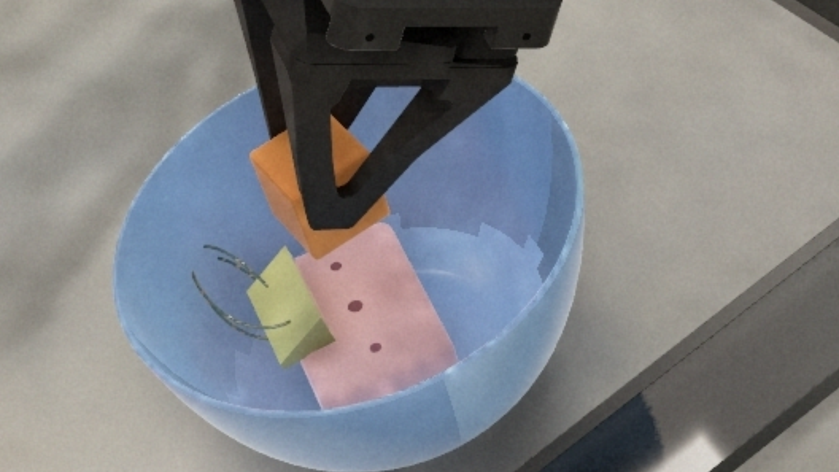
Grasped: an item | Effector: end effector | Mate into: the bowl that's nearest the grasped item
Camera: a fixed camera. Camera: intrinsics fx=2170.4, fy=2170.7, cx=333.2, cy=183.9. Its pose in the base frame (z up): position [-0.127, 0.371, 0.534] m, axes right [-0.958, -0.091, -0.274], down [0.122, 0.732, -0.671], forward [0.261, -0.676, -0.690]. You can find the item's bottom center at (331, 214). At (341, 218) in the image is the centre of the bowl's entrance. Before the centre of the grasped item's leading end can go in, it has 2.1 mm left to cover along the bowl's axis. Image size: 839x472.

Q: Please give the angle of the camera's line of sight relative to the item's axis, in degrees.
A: 45 deg
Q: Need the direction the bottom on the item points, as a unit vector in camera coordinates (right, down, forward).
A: [0.25, 0.67, 0.69]
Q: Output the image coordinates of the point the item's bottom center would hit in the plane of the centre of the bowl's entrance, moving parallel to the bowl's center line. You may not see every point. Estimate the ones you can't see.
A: (333, 219)
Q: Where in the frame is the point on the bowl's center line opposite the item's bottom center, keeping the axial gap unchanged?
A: (339, 214)
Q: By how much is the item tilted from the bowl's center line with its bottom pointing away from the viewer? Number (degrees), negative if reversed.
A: 0
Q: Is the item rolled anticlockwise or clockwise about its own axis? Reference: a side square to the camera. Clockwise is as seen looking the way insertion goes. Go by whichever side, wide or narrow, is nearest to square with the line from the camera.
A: anticlockwise
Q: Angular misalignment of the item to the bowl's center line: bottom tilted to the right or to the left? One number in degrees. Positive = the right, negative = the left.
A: -1
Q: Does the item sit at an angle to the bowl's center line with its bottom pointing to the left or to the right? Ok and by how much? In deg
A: left, 1 deg
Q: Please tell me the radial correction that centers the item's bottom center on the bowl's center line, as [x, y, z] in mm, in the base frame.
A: [-2.6, 0.2, 0.0]
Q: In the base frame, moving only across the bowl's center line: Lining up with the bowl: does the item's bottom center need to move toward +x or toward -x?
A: -x
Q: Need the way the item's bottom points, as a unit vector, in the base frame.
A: [0.02, 0.00, -1.00]
